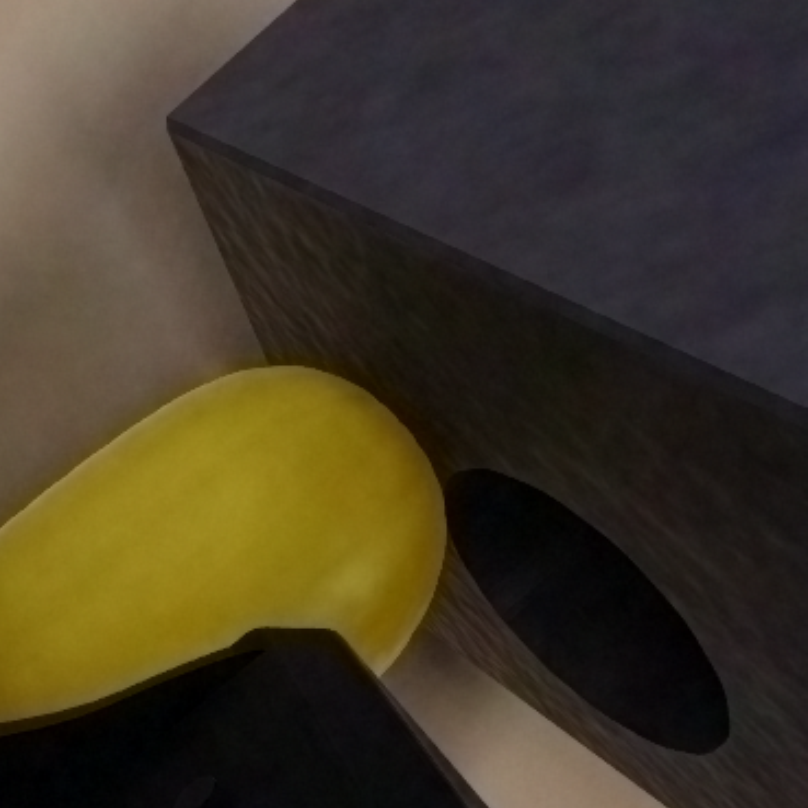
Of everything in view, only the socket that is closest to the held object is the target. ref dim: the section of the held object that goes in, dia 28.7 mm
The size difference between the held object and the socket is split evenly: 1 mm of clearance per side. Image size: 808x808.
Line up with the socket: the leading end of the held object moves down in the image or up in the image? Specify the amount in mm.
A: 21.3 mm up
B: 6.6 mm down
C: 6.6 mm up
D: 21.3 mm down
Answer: D
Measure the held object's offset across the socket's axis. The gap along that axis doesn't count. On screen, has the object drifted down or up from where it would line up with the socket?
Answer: Up
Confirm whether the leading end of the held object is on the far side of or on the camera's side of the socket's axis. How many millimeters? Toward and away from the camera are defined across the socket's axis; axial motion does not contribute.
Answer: 1.2 mm to the camera's side
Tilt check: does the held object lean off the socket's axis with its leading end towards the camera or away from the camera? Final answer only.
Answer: towards
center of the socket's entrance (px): (576, 613)
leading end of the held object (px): (395, 429)
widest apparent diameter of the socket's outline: 380 px
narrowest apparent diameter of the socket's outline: 136 px
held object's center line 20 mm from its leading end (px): (212, 592)
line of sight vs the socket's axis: 70.6°
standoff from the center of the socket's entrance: 1.1 mm
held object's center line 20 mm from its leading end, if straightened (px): (210, 588)
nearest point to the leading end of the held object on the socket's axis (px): (566, 622)
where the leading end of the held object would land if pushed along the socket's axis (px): (405, 420)
